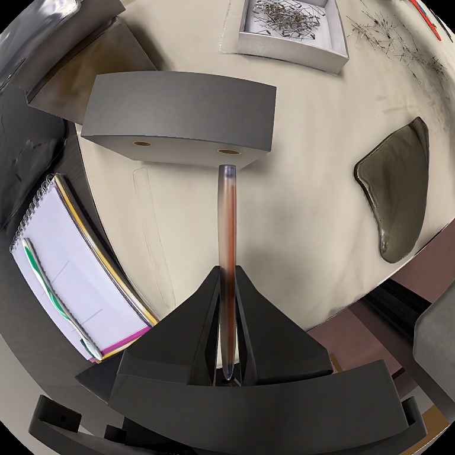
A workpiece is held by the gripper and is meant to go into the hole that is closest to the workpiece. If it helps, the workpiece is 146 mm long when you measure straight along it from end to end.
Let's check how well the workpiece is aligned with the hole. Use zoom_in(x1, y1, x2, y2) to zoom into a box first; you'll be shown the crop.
zoom_in(170, 140, 300, 270)
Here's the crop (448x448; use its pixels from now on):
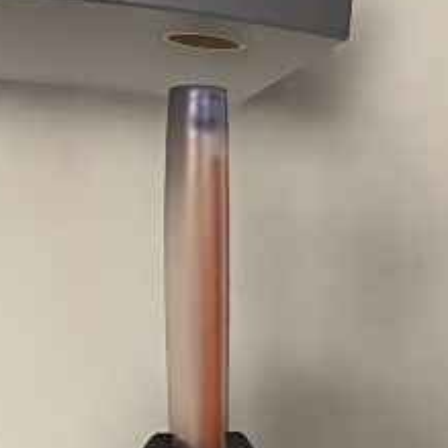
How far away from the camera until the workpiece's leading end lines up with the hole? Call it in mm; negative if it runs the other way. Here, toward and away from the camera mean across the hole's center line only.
-2
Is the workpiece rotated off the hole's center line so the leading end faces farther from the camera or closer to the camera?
farther
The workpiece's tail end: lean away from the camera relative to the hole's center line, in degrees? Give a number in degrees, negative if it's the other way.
-4
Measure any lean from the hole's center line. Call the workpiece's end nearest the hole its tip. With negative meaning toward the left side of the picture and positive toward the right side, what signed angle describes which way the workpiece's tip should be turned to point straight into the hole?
+7°
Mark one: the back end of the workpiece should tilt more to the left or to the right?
left
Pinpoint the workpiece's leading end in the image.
(197,89)
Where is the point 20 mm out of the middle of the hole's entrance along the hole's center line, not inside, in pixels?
(188,166)
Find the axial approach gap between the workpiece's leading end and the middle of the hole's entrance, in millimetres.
8 mm
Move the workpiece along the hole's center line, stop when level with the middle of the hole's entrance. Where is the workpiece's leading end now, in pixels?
(203,43)
